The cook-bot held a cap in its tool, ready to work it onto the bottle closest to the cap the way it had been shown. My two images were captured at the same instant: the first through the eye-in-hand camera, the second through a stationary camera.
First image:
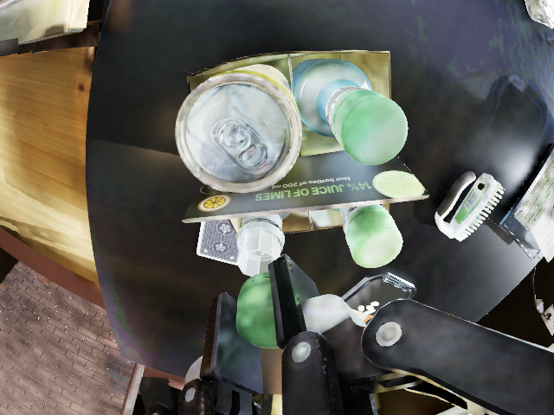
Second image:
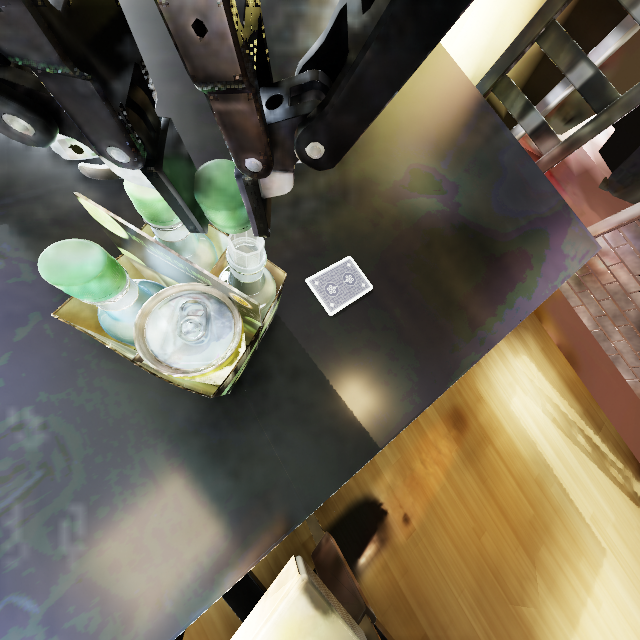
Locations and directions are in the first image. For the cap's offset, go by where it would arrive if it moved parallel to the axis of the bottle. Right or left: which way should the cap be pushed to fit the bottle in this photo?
It should be pushed to the left.
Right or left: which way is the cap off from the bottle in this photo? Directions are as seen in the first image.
It's off to the right.
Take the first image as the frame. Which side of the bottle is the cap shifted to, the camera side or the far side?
The camera side, 2 mm.
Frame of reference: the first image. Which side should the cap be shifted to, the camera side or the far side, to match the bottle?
The far side, 2 mm.
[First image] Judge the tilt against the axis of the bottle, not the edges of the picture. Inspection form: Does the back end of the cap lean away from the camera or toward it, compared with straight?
The back end leans 14° toward the camera.
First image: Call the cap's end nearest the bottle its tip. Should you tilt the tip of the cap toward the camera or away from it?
toward
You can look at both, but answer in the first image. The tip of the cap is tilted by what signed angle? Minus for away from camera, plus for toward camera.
-14°
